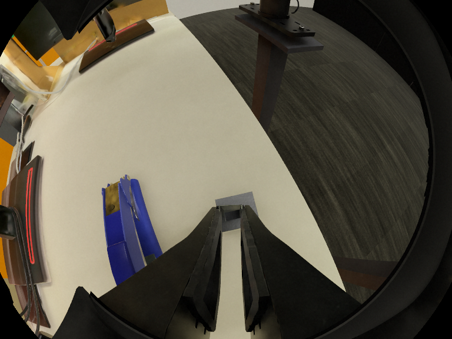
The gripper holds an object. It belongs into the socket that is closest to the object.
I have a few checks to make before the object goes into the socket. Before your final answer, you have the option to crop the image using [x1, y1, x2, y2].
[190, 170, 290, 270]
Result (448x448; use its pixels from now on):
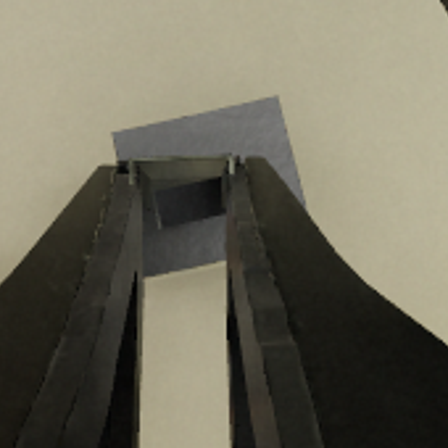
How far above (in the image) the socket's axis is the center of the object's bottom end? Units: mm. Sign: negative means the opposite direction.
0
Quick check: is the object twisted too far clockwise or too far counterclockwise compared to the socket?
clockwise
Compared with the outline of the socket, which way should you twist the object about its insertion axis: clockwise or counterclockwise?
Twist it counterclockwise.
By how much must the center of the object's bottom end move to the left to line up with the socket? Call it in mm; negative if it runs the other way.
-2
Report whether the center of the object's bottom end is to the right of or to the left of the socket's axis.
Left
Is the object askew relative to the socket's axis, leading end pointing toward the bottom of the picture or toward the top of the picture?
Up
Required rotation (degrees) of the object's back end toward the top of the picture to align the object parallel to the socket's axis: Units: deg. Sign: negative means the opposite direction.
5
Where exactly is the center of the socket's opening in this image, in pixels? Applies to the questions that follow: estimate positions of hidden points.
(199, 192)
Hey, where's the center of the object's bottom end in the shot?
(186, 191)
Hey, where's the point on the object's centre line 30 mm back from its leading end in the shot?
(182, 181)
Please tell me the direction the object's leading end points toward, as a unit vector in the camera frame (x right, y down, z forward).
[0.05, 0.29, 0.96]
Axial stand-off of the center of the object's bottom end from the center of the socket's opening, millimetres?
Hard to tell when looking along the axis: about 0 to 14 mm. A look from the side would settle it.
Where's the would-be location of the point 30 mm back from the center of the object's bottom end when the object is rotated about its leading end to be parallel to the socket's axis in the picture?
(183, 161)
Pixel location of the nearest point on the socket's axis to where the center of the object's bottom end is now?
(199, 188)
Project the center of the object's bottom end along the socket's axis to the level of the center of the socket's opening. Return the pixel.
(186, 195)
